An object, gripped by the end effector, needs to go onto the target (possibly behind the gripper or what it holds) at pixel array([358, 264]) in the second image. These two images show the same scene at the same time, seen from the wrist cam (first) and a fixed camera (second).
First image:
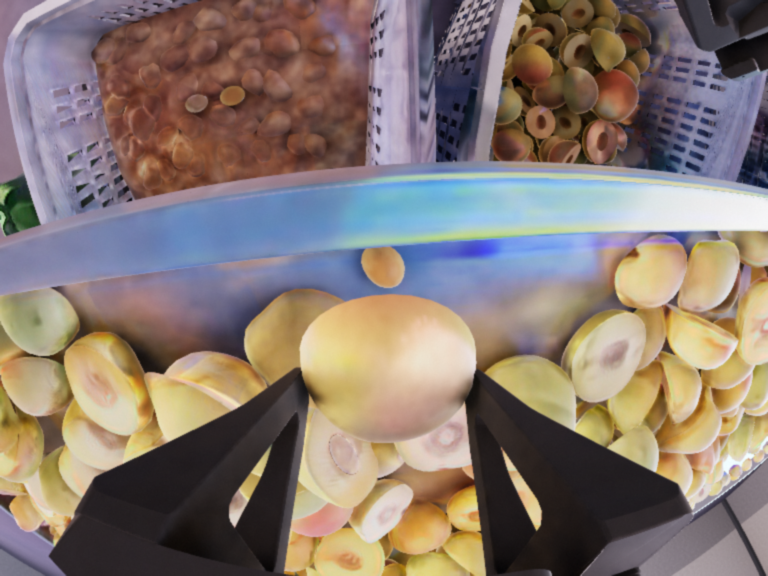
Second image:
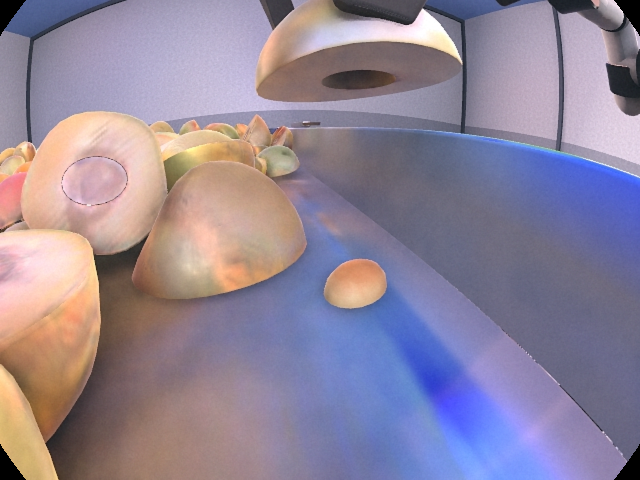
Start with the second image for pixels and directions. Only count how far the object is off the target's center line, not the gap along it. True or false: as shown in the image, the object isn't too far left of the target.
False
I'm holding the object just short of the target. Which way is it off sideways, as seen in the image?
Left.
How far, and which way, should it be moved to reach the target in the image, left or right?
2 mm right
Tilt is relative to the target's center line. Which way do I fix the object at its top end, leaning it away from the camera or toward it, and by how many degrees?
Toward the camera, 3.8°
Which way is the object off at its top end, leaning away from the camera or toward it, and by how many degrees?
Away from the camera, 3.8°
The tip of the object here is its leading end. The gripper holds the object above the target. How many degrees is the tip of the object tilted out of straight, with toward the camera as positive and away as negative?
+3.8°
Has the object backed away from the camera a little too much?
Yes
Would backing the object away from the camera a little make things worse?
Yes
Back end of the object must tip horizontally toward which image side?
Right
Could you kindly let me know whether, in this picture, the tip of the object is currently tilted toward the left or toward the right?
The tip is tilted toward the right.
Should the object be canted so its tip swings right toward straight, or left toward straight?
Left
